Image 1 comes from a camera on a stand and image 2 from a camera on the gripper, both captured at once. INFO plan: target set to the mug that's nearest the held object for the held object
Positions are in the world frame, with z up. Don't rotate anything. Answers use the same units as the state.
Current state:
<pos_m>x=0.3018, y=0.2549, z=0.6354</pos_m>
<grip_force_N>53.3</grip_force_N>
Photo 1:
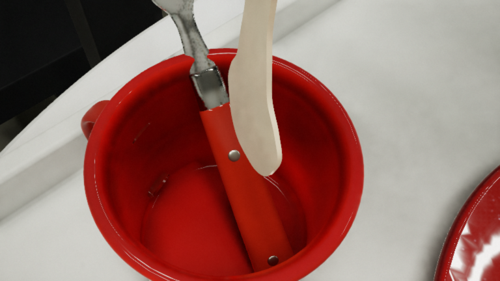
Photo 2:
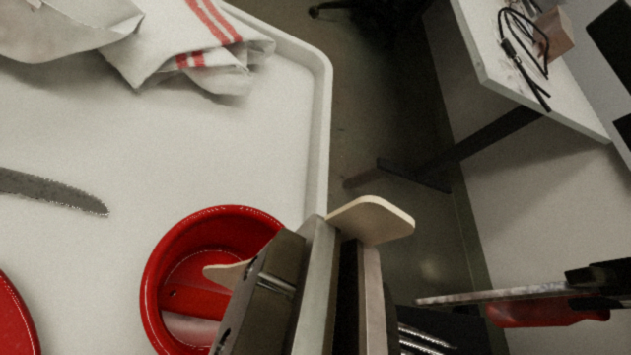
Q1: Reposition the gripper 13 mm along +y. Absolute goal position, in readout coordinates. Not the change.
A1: x=0.3018, y=0.2679, z=0.6354

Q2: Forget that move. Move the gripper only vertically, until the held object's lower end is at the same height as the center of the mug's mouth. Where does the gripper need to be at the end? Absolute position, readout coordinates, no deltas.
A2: x=0.3018, y=0.2549, z=0.6320
